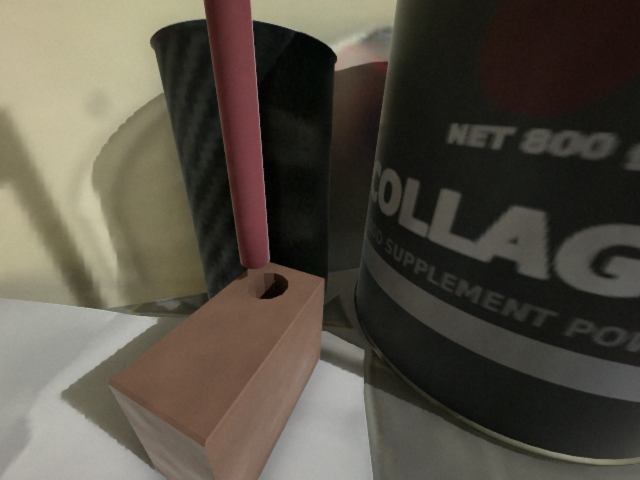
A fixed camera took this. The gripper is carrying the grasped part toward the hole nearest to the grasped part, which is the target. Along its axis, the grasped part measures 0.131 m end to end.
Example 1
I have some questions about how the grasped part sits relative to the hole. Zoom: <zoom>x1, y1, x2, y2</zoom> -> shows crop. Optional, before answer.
<zoom>190, 180, 350, 340</zoom>
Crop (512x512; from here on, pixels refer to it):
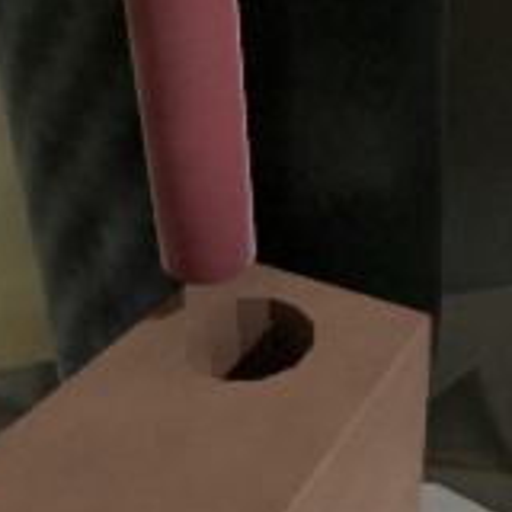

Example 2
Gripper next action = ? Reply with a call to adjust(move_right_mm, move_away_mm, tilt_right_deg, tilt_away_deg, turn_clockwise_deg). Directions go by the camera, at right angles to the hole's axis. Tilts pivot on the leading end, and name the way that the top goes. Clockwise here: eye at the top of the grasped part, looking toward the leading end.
adjust(3.0, -2.9, 1, 1, 0)
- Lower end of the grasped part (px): (210, 266)
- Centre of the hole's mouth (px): (248, 336)
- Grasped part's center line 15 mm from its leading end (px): (195, 123)
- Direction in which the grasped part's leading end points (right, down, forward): [-0.03, 0.87, 0.49]
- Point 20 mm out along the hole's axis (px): (235, 152)
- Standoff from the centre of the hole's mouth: 7 mm
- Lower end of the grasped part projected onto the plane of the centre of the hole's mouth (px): (215, 322)
